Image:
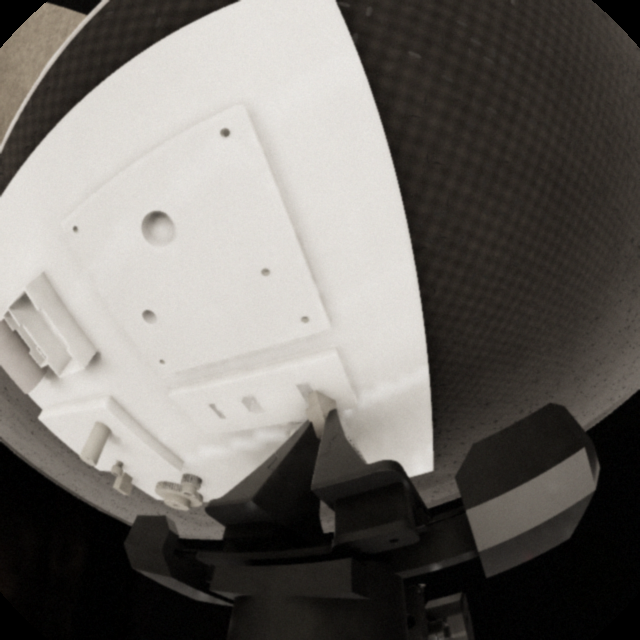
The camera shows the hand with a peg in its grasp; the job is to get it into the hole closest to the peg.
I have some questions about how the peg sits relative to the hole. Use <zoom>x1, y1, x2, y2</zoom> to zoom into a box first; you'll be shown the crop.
<zoom>250, 350, 350, 450</zoom>
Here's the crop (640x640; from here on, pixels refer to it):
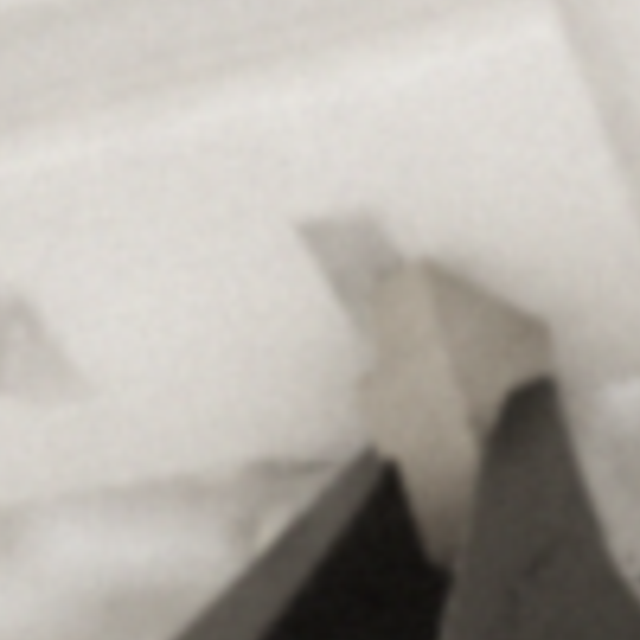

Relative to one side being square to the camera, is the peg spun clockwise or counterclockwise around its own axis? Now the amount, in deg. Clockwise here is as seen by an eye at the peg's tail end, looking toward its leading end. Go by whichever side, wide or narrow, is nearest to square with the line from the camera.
counterclockwise, 35°

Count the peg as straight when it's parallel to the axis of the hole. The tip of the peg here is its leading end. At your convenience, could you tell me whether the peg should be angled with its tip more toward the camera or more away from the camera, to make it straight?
Away

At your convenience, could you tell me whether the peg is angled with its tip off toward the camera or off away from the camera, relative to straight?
Toward

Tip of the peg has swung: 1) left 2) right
1

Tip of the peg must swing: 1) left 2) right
2

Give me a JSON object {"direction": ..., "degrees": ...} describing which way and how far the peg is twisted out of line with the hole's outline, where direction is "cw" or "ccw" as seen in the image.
{"direction": "ccw", "degrees": 22}

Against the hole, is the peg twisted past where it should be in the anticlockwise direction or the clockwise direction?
anticlockwise

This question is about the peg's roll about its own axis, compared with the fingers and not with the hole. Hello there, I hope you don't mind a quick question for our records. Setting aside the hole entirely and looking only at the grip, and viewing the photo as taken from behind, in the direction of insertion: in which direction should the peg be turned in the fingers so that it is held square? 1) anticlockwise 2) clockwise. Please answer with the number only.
2

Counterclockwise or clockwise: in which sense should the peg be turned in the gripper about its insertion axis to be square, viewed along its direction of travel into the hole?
Clockwise

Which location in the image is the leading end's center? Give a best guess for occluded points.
[460, 307]

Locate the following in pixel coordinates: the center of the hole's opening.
[369, 282]

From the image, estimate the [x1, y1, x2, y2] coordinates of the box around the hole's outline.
[293, 206, 441, 351]

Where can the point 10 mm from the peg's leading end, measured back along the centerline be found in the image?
[475, 400]

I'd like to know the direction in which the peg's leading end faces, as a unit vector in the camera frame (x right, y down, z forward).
[-0.13, -0.66, 0.74]

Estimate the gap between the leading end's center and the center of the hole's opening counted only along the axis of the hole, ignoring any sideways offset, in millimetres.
4 mm

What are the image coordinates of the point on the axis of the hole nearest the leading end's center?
[369, 315]

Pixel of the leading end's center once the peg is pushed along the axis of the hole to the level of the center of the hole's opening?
[459, 273]

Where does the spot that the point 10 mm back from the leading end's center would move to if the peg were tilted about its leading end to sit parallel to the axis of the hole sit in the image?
[465, 393]
